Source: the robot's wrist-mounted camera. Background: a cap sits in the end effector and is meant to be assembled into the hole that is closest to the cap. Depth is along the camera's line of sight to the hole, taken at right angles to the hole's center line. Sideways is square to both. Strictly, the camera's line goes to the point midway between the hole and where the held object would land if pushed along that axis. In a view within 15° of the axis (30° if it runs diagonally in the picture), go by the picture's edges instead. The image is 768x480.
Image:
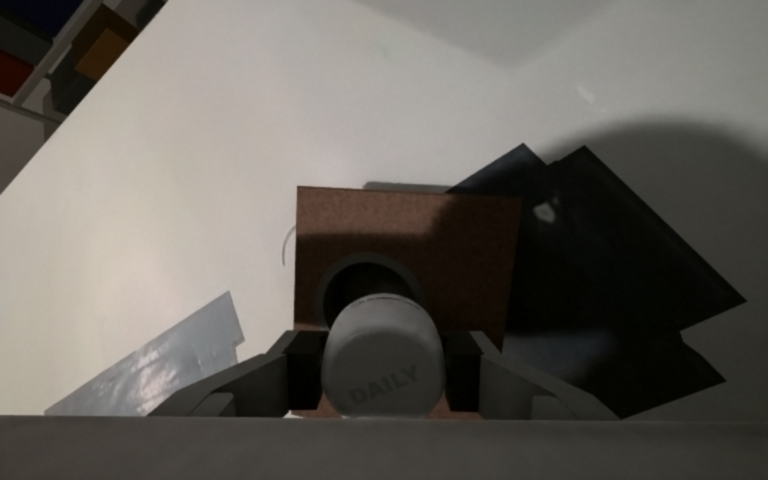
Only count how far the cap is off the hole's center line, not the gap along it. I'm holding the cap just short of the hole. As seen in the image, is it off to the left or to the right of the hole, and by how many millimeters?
To the right, 12 mm
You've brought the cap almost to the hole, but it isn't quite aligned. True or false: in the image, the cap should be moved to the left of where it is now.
True
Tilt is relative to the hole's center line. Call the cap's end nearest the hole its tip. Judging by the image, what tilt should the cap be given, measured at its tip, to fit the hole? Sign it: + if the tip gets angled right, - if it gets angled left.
11.8°
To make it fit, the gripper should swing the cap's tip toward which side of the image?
Right
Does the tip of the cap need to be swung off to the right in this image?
Yes.
